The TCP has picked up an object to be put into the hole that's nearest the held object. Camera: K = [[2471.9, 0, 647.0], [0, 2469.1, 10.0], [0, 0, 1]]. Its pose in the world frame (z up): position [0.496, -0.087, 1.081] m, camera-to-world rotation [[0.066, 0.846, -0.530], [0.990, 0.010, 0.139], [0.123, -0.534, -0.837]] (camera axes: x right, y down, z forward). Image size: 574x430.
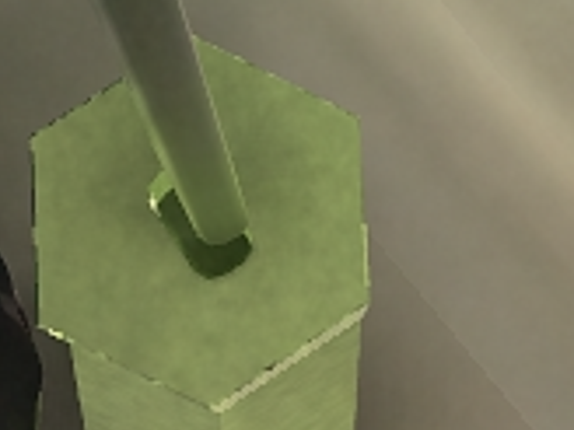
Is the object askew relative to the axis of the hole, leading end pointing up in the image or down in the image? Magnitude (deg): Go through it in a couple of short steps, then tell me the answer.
Leading end at (207, 196)
50 mm back along its center line: (147, 38)
If it were straight, that would be at (180, 121)
The difference has a component of 82.9 px up in the image
At about 15.61 px/mm, that's 82.9 / 15.61 = 5.3 mm
Its tail end leans asin(5.3 / 50) = 6° that way, so its leading end points down in the image
Answer: 6 deg down
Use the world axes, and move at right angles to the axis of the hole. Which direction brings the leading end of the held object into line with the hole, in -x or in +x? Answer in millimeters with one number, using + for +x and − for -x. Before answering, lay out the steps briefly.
Move right ≈ -0.6 mm, along [0.01, 1.00, -0.01]
Move down in the image ≈ 1.9 mm, along [0.92, -0.01, -0.38]
x: -0.6 × 0.01 + 1.9 × 0.92 = 1.7 mm
Answer: 1.7
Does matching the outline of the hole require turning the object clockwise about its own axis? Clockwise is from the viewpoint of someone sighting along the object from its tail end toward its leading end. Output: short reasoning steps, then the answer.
Across its leading end, its midline runs from (183, 208) to (231, 183)
Matched to the hole, that would run from (185, 210) to (230, 181)
So it's rolled about 5° clockwise
Answer: no
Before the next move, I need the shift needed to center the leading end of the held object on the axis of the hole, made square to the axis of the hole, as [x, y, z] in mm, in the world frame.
[1.7, -0.6, -0.7]
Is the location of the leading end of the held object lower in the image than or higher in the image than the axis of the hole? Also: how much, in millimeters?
1.9 mm higher
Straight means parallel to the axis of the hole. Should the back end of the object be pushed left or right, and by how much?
Right, 3°
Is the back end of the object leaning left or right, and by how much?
Left, 3°
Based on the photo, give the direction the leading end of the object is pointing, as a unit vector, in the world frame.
[-0.28, 0.04, -0.96]
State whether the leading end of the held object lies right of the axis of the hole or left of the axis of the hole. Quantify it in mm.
0.6 mm right
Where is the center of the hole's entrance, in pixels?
(200, 219)
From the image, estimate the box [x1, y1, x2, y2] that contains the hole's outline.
[149, 161, 251, 277]
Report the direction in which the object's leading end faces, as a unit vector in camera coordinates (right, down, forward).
[-0.09, 0.27, 0.96]
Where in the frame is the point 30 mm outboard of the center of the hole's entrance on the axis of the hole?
(184, 183)
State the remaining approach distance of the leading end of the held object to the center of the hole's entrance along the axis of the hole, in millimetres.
Unclear from nearly end-on: roughly 0 to 8 mm. A look from the side would help.
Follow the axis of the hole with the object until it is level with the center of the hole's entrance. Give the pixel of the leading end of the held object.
(208, 196)
